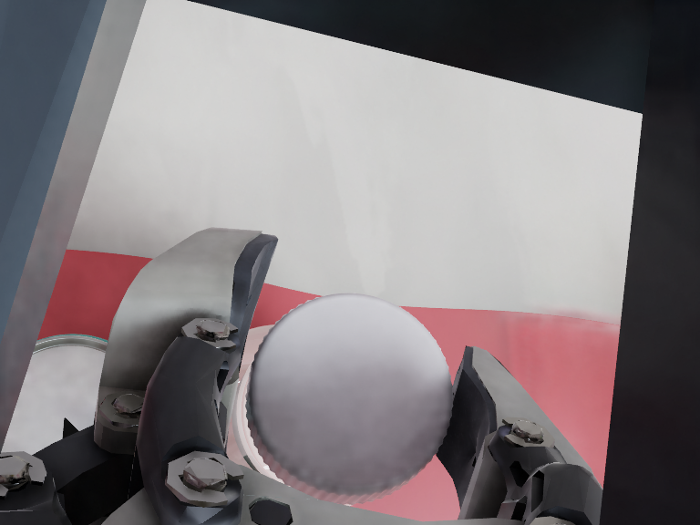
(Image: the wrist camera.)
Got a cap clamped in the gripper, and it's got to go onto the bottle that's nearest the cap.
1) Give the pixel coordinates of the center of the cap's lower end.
[344, 402]

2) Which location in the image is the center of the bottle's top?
[327, 409]

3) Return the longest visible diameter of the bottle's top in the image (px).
173 px

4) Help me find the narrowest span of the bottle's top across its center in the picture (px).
165 px

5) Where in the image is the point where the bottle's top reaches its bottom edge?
[327, 497]

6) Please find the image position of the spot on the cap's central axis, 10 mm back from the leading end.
[351, 391]

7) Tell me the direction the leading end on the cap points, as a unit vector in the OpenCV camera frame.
[-0.13, 0.39, 0.91]

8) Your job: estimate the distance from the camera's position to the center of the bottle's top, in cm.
19.7 cm

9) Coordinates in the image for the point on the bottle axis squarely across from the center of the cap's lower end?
[348, 403]

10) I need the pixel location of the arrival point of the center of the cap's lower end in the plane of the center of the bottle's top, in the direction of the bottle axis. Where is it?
[324, 408]

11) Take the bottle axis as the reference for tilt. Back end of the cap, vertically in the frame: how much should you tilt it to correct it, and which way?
10°, down

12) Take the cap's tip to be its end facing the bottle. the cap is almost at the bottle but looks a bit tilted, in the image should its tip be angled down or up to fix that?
its tip should be angled up.

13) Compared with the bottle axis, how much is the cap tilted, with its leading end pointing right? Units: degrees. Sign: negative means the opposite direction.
3
